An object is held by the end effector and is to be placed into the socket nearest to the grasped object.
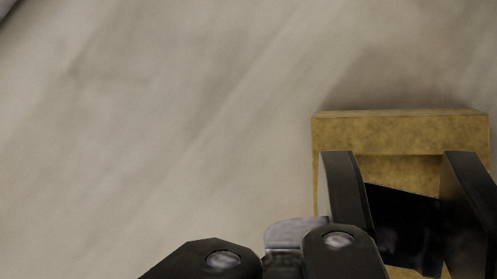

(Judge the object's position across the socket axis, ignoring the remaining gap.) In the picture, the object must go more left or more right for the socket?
More right
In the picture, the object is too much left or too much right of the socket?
Too much left
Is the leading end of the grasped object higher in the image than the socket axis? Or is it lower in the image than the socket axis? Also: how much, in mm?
3 mm lower
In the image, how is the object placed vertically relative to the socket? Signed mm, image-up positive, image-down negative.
-3 mm
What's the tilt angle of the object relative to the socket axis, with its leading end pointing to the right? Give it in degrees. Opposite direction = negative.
-7.3
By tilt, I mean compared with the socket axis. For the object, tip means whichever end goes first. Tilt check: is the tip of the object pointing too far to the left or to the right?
left
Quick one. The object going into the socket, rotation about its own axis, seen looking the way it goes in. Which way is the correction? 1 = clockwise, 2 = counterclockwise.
2
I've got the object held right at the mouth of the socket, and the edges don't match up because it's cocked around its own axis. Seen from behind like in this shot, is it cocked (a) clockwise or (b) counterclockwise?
a
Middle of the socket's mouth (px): [394, 195]
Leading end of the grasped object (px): [386, 224]
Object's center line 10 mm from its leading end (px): [394, 233]
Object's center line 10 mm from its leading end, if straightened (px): [388, 234]
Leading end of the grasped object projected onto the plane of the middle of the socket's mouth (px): [382, 207]
